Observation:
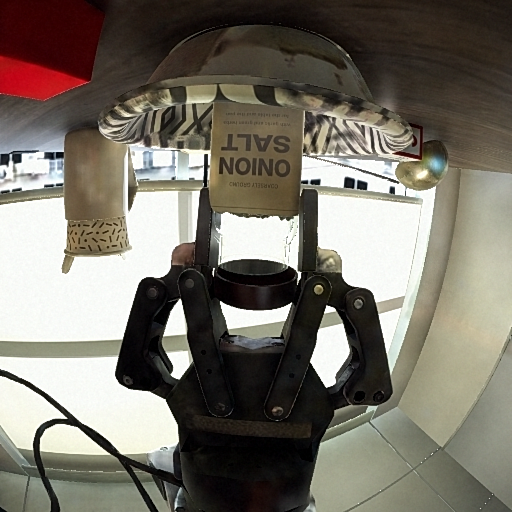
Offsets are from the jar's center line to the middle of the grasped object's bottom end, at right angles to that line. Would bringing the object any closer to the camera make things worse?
Yes
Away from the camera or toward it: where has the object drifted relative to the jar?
Toward it
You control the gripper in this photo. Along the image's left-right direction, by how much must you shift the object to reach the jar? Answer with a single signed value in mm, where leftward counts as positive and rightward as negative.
+2.1 mm
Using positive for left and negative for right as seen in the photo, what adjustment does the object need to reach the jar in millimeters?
+2.1 mm
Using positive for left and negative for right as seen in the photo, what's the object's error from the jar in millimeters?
-2.1 mm
